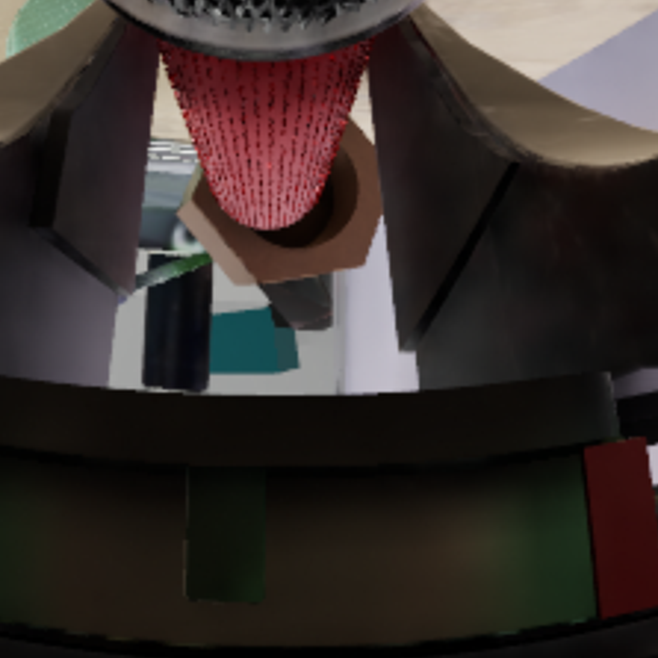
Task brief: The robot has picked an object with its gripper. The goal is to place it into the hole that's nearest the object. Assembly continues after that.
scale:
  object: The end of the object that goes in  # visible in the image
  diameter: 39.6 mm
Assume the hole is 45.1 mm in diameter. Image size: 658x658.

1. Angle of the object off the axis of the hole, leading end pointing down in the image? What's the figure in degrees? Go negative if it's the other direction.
2.6
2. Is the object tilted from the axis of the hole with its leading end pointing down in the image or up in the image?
down
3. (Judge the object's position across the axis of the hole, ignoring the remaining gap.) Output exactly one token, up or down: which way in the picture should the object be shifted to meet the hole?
down
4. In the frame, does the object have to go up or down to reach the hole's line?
It has to go down in the frame.
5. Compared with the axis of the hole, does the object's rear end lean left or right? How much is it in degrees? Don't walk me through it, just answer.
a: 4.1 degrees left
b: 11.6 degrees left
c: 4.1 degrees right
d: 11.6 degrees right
b
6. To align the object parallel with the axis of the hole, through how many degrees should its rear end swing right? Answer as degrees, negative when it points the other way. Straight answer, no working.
11.6
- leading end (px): (266, 175)
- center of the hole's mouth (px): (297, 186)
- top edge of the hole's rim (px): (296, 125)
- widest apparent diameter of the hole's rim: 126 px
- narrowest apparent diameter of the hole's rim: 122 px
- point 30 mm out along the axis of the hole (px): (319, 174)
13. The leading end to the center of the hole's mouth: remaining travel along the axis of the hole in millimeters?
Hard to tell from this far: roughly 0 to 13 mm. A closer look would settle it.
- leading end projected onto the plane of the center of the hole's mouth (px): (263, 178)
